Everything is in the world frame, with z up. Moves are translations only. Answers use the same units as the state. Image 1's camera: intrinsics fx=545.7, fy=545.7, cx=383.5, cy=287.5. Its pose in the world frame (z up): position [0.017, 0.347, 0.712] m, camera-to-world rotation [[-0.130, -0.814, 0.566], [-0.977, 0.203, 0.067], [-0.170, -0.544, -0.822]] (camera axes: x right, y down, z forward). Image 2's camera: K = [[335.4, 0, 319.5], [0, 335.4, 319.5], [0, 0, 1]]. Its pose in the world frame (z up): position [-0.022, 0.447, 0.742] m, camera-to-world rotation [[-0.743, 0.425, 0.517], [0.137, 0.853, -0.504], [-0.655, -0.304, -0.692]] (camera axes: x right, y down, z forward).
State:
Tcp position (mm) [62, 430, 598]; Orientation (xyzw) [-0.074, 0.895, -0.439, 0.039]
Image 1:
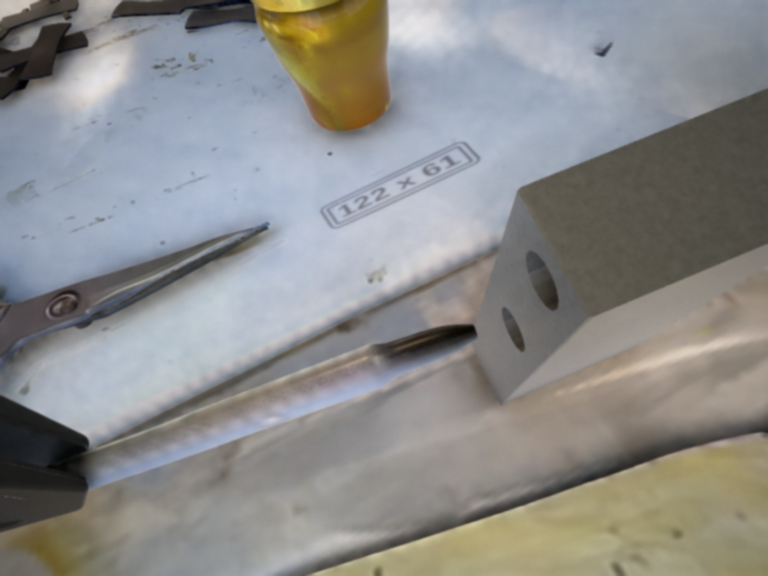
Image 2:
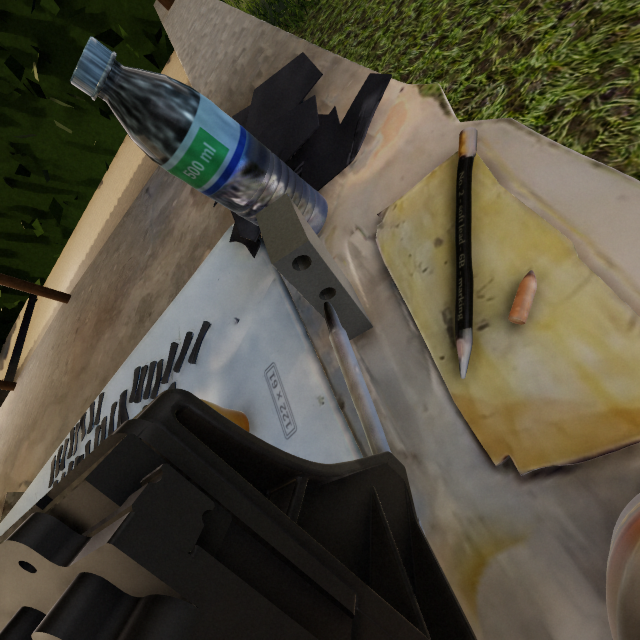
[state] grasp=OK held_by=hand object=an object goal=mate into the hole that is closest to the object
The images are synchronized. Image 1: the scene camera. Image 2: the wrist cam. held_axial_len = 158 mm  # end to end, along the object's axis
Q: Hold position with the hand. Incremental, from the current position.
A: [0, 0, 0]
